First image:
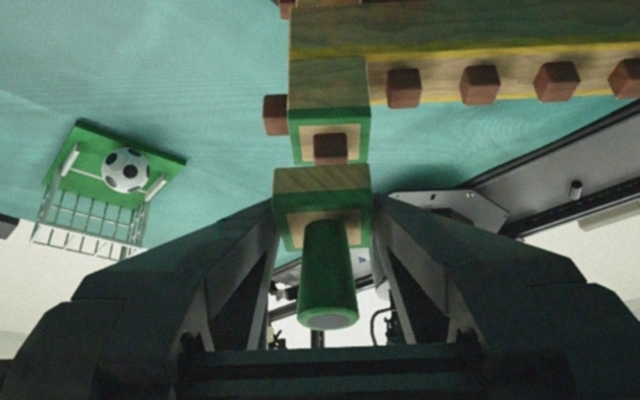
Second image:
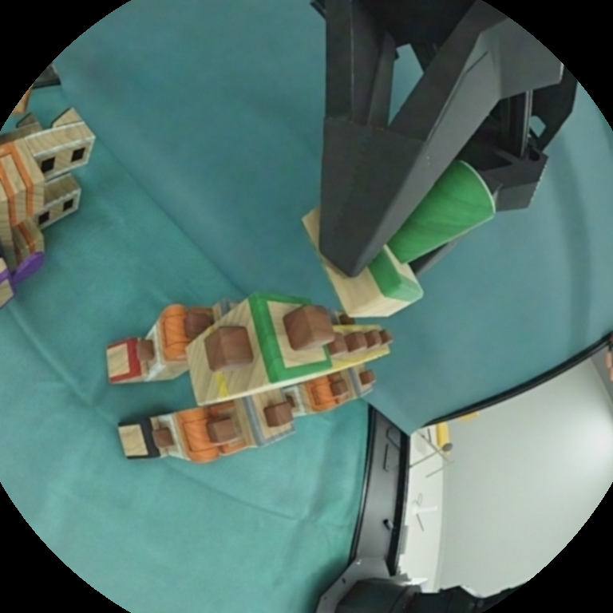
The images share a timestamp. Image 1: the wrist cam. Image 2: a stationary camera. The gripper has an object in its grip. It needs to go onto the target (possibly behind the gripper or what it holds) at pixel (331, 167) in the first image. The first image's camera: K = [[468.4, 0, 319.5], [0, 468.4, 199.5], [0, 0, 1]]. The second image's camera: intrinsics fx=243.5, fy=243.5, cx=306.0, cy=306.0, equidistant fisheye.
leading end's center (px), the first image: (324, 190)
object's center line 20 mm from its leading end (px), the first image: (325, 241)
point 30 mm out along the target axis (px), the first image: (333, 237)
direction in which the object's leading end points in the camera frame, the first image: [-0.02, -0.84, 0.55]
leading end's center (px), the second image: (347, 272)
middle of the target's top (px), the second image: (322, 320)
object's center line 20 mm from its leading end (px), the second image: (401, 236)
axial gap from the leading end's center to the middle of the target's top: 16 mm
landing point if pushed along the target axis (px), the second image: (309, 295)
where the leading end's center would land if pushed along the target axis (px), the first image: (323, 153)
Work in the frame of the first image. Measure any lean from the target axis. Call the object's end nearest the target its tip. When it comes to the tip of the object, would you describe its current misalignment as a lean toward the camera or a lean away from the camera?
Away
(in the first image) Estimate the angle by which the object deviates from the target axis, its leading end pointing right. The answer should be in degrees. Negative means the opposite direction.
0
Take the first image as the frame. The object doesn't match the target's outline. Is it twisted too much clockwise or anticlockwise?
anticlockwise
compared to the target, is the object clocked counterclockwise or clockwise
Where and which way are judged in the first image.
counterclockwise
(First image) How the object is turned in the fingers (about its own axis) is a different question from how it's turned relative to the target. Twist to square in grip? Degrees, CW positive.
+2°
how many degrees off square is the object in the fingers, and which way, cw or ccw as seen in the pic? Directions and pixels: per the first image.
2° ccw
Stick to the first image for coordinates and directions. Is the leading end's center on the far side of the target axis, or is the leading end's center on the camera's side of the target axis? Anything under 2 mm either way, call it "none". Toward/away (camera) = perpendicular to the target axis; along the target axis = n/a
camera's side
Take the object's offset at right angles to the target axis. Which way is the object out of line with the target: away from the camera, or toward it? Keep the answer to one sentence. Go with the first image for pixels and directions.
It is out of line toward the camera.
